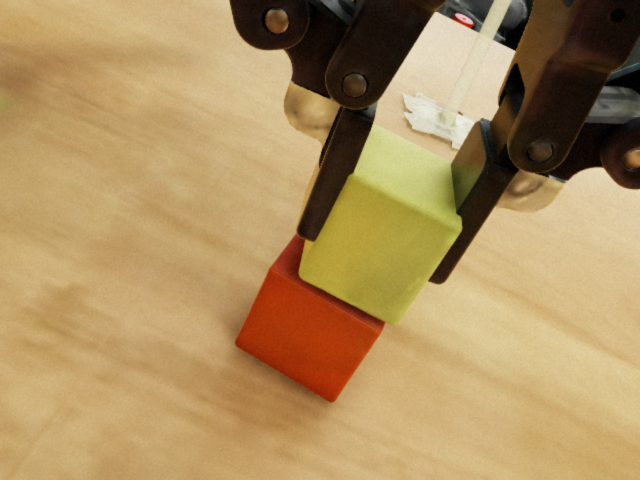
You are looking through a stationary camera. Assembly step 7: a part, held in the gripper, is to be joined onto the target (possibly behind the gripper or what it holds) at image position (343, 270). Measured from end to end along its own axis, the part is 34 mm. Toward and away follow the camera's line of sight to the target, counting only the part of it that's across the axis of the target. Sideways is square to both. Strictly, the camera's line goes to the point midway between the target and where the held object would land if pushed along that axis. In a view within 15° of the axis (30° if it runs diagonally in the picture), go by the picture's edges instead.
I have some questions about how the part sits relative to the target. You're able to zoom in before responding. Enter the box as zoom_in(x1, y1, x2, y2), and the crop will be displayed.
zoom_in(230, 150, 530, 450)
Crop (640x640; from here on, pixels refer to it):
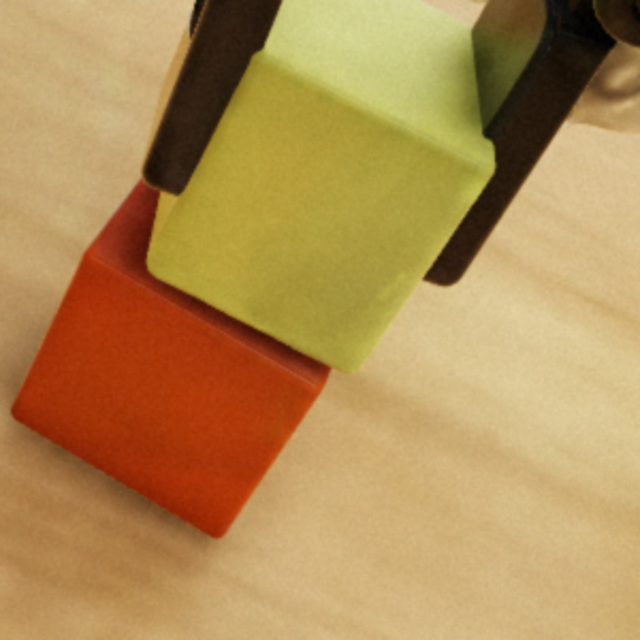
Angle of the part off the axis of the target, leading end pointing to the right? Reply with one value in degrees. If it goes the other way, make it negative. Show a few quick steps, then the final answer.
Leading end at x=258, y=251
30 mm back along its center line: x=359, y=67
If it were straight, that would be at x=362, y=71
The difference has a component of 4.2 px to the left
At about 8.92 px/mm, that's 4.2 / 8.92 = 0.5 mm
Its rear end leans asin(0.5 / 30) = 1° that way, so its leading end points to the right
Answer: 1
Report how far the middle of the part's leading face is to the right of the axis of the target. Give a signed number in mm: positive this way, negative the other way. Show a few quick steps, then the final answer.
Leading end at x=258, y=251, target at x=241, y=257
Gap along the axis ≈ 1.4 mm
Pushed straight on, it lands at x=253, y=259
Its miss has a component of 11.7 px to the right
Scale that way ≈ 7.95 px/mm
Offset = 11.7 / 7.95 = 1.5 mm
Answer: 1.5
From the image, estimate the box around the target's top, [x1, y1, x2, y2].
[81, 138, 383, 394]
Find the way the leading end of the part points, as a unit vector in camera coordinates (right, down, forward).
[-0.35, 0.72, 0.60]
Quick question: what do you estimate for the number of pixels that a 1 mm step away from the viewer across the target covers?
5.0
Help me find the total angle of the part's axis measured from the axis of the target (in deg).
1
